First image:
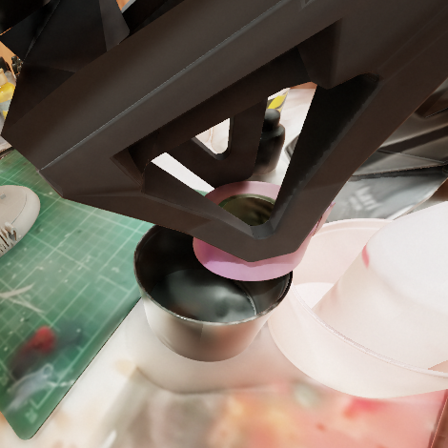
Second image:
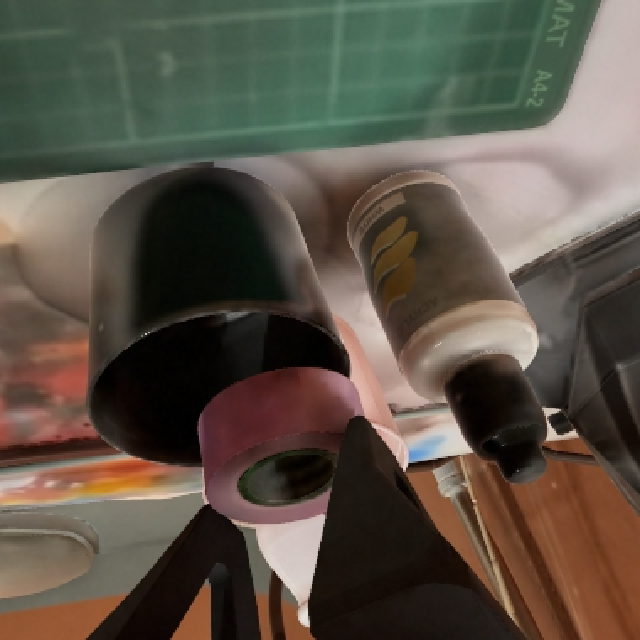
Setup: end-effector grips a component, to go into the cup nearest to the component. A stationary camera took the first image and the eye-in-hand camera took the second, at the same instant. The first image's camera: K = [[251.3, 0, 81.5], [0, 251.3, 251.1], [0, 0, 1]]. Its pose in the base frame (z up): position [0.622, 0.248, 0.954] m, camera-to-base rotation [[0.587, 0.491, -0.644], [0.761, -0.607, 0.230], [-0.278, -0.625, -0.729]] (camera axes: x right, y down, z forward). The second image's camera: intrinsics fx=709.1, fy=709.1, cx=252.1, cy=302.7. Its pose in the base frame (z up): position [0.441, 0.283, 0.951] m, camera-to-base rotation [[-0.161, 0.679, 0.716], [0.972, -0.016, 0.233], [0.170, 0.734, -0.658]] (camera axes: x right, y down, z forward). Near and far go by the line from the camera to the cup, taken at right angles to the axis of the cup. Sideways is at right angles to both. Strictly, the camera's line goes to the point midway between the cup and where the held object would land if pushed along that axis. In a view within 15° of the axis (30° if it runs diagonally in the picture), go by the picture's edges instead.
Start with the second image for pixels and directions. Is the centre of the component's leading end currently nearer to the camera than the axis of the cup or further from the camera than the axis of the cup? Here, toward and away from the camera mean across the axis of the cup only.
Further
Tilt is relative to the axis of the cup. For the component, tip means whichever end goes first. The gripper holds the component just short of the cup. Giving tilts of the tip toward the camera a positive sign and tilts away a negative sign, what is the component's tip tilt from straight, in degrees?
-2°
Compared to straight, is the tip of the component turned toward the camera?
No
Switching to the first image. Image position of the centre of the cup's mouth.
(204, 257)
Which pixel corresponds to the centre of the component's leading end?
(242, 243)
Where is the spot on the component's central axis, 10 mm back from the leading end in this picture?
(246, 227)
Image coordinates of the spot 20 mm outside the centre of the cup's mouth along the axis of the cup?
(208, 227)
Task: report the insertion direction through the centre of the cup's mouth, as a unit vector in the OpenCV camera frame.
[0.28, 0.63, 0.73]
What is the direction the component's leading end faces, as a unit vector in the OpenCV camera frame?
[0.30, 0.64, 0.71]
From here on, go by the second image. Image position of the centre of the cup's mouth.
(222, 398)
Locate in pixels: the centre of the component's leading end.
(279, 417)
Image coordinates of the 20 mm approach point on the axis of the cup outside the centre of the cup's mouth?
(235, 470)
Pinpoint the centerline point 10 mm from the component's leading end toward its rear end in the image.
(287, 450)
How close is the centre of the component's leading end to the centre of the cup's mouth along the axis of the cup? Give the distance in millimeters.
1.4 mm
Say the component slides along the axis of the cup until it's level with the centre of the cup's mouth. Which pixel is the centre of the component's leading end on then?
(278, 412)
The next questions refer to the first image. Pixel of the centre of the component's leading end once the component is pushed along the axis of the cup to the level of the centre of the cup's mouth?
(242, 245)
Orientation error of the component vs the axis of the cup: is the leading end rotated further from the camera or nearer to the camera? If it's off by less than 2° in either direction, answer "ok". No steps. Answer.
ok
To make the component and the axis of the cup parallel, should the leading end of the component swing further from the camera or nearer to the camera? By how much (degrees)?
1° further
